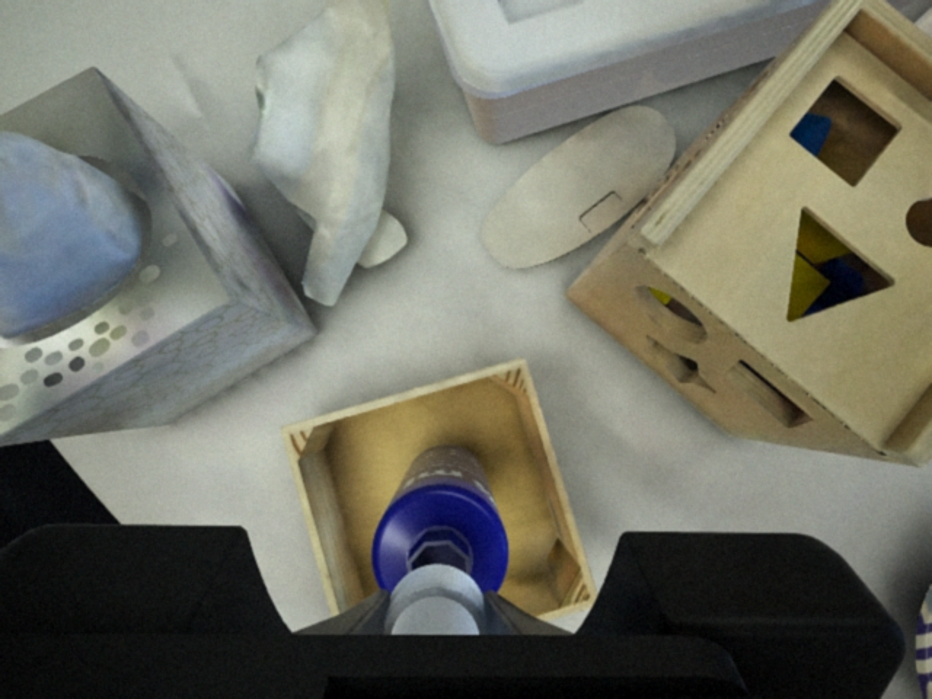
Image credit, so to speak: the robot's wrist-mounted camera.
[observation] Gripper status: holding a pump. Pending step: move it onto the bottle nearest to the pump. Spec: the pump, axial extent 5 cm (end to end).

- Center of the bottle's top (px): x=438, y=573
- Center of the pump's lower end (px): x=436, y=615
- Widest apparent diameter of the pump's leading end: 104 px
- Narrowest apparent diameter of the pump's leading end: 99 px
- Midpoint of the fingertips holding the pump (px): x=433, y=602
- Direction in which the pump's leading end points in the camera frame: [-0.03, 0.08, 1.00]
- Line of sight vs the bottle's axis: 18°
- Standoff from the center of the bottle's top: 28 mm
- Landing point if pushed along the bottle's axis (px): x=438, y=579
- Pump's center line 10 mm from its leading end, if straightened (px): x=435, y=631
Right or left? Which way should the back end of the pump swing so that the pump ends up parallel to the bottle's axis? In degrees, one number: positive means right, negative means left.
0
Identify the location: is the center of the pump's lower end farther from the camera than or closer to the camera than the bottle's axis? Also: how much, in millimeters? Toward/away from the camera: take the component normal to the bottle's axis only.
Farther, 2 mm
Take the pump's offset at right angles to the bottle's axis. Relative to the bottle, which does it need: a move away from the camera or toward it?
toward
